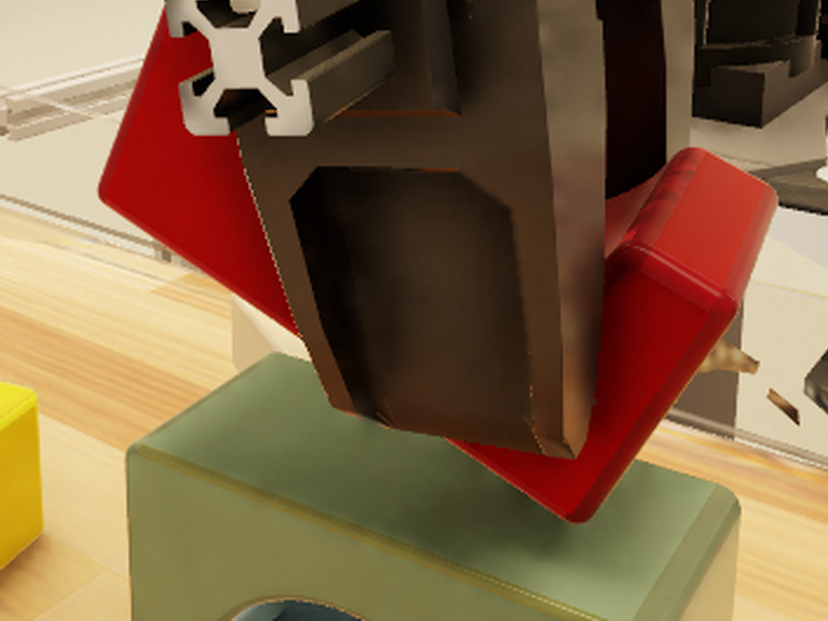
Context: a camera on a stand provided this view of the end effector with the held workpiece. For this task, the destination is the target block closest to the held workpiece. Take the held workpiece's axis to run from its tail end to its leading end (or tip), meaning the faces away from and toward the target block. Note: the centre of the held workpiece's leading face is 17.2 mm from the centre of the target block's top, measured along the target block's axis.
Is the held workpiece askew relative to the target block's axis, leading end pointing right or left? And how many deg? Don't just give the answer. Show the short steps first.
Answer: Leading end at [371, 297]
10 mm back along its center line: [407, 227]
If it were straight, that would be at [371, 212]
The difference has a component of 35.6 px right
At about 9.34 px/mm, that's 35.6 / 9.34 = 3.8 mm
Its tail end leans asin(3.8 / 10) = 22° that way, so its leading end points left
Final answer: Left, 22 degrees

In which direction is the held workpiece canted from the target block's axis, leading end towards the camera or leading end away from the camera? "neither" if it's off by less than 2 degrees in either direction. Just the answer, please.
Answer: Away

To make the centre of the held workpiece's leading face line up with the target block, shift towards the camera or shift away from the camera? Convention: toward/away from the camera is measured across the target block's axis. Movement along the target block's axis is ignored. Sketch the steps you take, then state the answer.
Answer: Leading end at [371, 297], target block at [418, 463]
Gap along the axis ≈ 17.2 mm
Pushed straight on, it lands at [371, 438]
Its miss has a component of 22.3 px away from the camera
Scale that way ≈ 4.7 px/mm
Offset = 22.3 / 4.7 = 4.7 mm
Final answer: Towards

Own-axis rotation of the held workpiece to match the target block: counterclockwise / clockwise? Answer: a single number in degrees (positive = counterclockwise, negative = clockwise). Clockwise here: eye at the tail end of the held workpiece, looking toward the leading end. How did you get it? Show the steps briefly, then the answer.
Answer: Across its leading end, its midline runs from [159, 157] to [616, 458]
Matched to the target block, that would run from [177, 149] to [606, 476]
So it's rolled about 7° counterclockwise
Final answer: -7

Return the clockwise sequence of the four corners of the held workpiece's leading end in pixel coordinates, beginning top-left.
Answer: [86, 201], [221, 121], [647, 390], [579, 541]

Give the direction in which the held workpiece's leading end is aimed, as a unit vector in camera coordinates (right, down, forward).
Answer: [-0.32, 0.83, 0.45]

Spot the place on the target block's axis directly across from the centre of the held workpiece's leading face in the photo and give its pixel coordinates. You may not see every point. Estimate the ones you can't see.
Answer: [420, 317]
